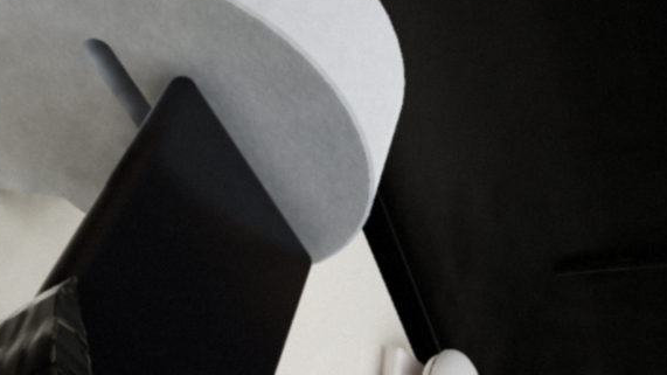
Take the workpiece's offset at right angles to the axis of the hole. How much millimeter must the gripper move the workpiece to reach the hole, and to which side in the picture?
25.5 mm to the left
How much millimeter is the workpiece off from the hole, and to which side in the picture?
25.5 mm to the right
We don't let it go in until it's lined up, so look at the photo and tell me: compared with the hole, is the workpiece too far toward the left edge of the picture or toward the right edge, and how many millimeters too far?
Toward the right edge, 25.5 mm
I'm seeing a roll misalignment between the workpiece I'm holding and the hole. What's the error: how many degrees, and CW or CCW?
2.0° CCW
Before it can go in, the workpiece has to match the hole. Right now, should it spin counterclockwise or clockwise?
clockwise
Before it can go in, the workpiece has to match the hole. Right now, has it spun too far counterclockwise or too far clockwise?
counterclockwise
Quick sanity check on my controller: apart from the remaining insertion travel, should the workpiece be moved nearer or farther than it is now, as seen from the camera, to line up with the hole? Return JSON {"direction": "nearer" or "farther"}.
{"direction": "farther"}
